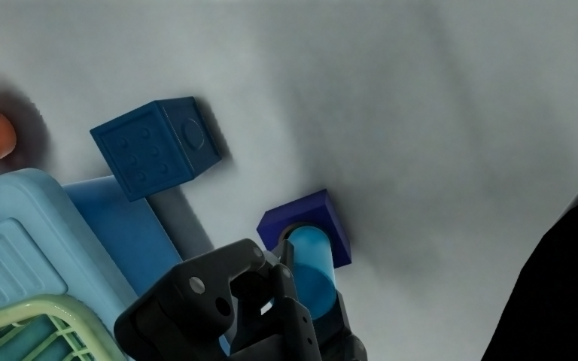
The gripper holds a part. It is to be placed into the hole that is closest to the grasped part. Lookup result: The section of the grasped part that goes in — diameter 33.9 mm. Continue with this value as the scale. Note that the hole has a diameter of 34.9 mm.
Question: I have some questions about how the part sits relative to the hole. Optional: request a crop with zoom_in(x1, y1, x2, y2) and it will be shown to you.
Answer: zoom_in(250, 200, 370, 320)
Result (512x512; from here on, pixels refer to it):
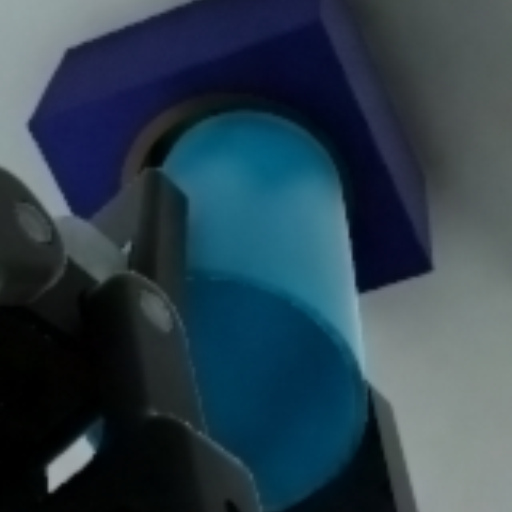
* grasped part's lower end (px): (251, 188)
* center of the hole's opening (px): (235, 200)
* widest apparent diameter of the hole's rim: 202 px
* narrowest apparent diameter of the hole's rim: 177 px
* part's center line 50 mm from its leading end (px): (217, 383)
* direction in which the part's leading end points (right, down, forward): [0.15, -0.33, 0.93]
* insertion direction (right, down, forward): [0.14, -0.30, 0.94]
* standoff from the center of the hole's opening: 0.08 cm
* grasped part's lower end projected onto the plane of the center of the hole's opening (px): (251, 186)
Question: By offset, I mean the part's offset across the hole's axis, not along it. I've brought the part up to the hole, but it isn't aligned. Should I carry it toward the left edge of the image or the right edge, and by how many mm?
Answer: The left edge, 2.3 mm
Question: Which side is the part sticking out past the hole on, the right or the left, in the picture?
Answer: right
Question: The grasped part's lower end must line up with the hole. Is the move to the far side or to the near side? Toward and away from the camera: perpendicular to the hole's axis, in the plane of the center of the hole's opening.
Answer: far side
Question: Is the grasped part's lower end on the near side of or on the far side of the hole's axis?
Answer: near side
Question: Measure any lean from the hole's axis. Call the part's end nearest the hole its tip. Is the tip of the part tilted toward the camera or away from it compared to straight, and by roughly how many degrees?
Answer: Toward the camera, 2°
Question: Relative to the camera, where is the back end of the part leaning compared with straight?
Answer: Away from the camera
